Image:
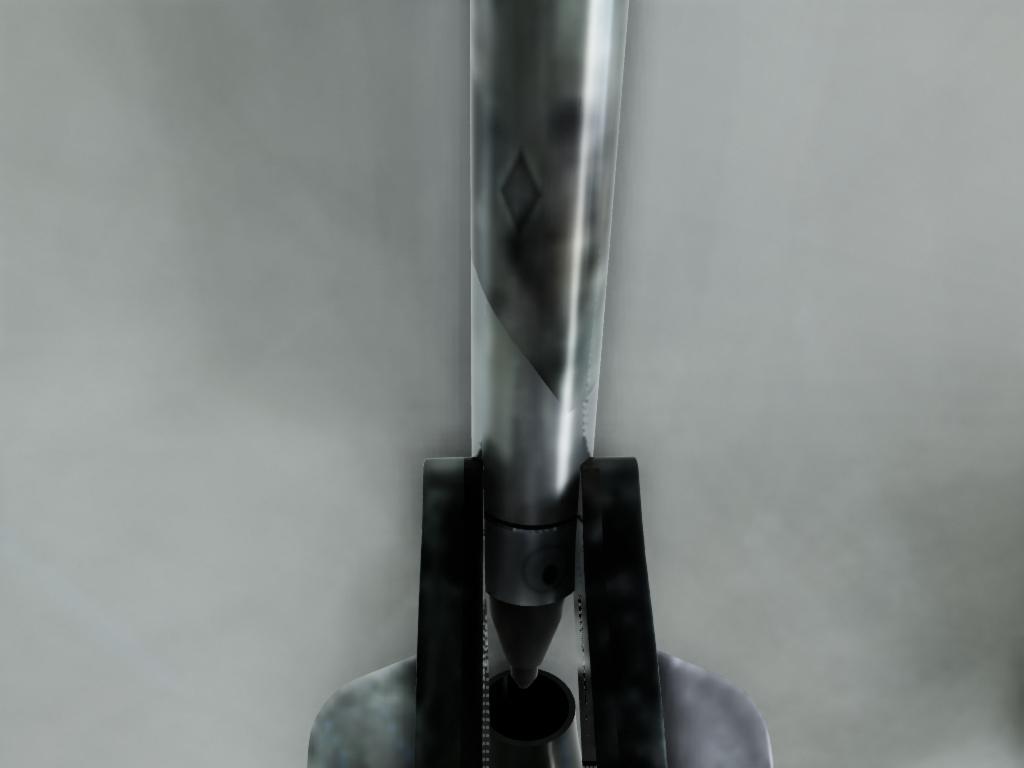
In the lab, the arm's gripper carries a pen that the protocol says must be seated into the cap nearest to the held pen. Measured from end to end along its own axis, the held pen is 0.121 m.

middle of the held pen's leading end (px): (523, 685)
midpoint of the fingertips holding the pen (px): (528, 484)
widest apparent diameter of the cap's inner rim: 87 px
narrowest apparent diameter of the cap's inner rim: 68 px
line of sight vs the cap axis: 42°
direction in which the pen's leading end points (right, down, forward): [-0.02, 0.86, 0.50]
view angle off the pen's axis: 41°
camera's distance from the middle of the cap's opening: 14.9 cm

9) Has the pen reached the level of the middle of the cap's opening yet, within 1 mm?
no
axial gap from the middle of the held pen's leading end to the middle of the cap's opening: 7 mm
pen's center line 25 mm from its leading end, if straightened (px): (525, 555)
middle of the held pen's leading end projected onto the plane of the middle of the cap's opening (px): (523, 718)

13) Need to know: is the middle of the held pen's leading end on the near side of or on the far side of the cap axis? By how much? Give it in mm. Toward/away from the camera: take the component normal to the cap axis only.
3 mm to the near side

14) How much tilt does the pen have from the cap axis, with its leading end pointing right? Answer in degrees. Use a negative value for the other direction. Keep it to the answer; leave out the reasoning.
-1

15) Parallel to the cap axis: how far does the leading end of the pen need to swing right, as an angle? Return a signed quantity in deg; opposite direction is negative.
1

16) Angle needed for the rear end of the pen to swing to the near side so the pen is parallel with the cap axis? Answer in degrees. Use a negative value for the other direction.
-2

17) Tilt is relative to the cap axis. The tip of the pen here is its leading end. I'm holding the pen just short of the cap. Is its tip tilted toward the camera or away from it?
Away from the camera.
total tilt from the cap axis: 2°
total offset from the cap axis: 3 mm
